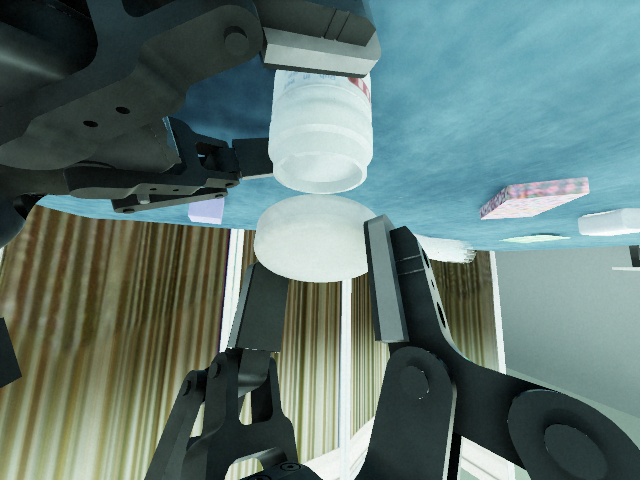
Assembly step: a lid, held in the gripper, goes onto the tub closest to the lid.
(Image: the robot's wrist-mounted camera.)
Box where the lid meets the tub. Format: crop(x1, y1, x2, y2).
crop(200, 120, 400, 320)
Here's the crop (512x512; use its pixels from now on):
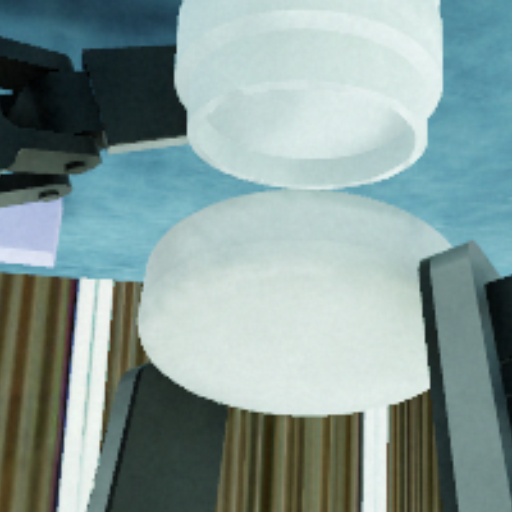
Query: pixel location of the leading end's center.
(304, 299)
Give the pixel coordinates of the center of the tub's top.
(306, 147)
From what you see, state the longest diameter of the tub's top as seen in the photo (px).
238 px
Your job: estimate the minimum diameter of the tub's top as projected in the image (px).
106 px
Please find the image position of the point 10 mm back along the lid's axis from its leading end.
(303, 348)
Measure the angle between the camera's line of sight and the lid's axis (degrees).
57°
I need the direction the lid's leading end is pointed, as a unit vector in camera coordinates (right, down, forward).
[0.02, -0.84, 0.54]
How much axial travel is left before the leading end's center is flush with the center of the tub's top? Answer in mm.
28.9 mm
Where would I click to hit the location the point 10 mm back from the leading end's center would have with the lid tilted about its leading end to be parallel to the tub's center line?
(303, 355)
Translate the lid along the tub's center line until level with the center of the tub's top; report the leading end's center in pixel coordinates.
(309, 146)
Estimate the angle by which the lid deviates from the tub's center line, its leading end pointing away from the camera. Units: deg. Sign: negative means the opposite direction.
+25
